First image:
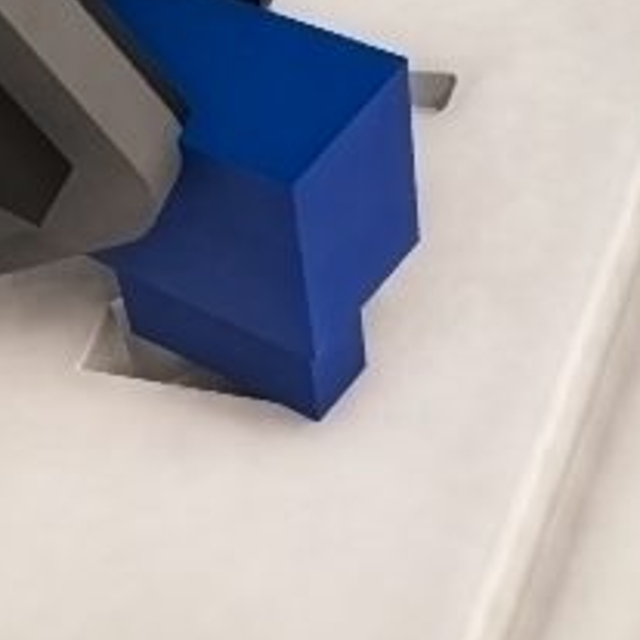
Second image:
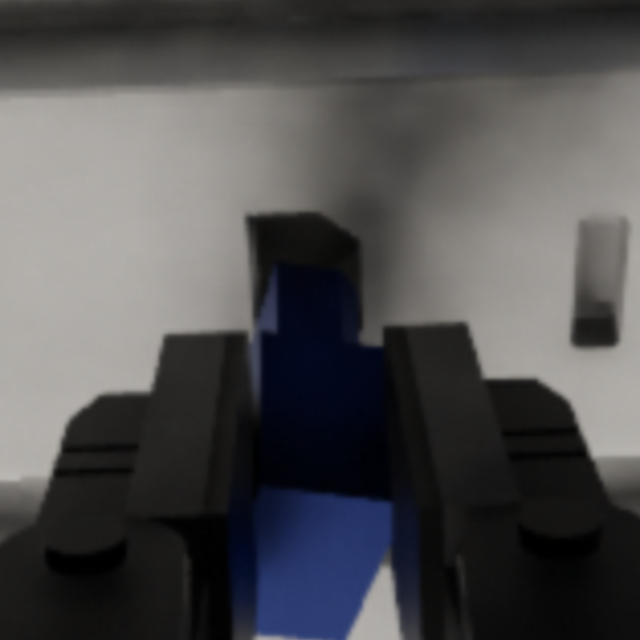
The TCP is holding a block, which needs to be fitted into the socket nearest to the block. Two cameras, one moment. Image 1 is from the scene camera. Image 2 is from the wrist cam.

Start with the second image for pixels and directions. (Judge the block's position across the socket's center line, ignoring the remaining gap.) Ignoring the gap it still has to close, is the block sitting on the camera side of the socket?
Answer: No

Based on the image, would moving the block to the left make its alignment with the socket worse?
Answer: Yes

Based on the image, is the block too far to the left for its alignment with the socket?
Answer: Yes

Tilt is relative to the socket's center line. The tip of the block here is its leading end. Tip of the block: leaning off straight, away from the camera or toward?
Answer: Toward
